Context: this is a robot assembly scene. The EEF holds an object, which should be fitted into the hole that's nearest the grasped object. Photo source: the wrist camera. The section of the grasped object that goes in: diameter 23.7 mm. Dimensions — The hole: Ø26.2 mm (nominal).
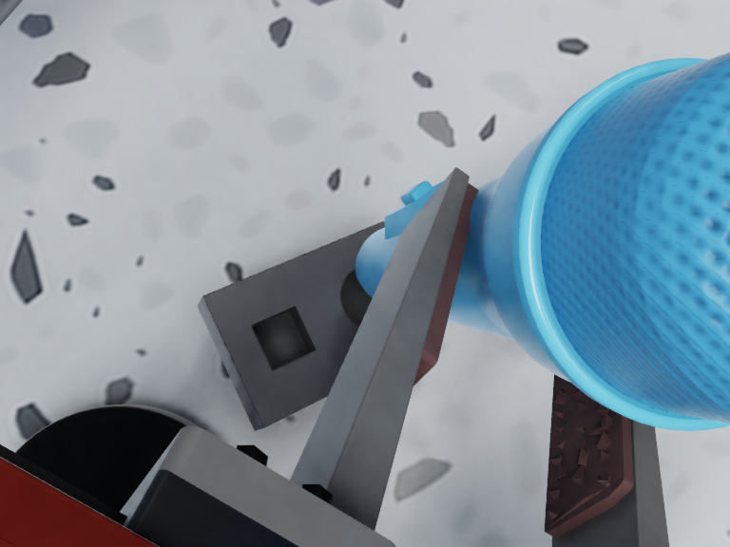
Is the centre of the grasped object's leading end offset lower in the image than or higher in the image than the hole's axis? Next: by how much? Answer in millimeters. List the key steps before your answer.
Leading end at (383, 267), hole at (372, 297)
Gap along the axis ≈ 4.6 mm
Pushed straight in, it lands at (379, 270)
Its miss has a component of 27.8 px toward the top of the picture
Scale that way ≈ 2.48 px/mm
Offset = 27.8 / 2.48 = 11.2 mm
So: higher, 11.2 mm
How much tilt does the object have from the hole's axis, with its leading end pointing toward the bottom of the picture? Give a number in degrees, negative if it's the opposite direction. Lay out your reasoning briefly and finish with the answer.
Leading end at (383, 267)
50 mm back along its center line: (415, 264)
If it were straight, that would be at (431, 230)
The difference has a component of 33.8 px toward the bottom of the picture
At about 2.92 px/mm, that's 33.8 / 2.92 = 11.6 mm
Its tail end leans asin(11.6 / 50) = 13° that way, so its leading end points toward the top of the picture
So: -13
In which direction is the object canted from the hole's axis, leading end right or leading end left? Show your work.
Leading end at (383, 267)
50 mm back along its center line: (415, 264)
If it were straight, that would be at (431, 230)
The difference has a component of 15.3 px left
At about 2.85 px/mm, that's 15.3 / 2.85 = 5.4 mm
Its tail end leans asin(5.4 / 50) = 6° that way, so its leading end points right
So: right
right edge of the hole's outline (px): (404, 299)
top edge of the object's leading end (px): (384, 238)
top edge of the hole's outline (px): (372, 264)
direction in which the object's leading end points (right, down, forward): [-0.19, 0.01, 0.98]
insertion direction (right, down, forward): [-0.30, 0.24, 0.92]
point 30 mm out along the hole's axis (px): (399, 279)
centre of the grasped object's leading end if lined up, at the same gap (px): (376, 294)
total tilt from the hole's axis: 15°
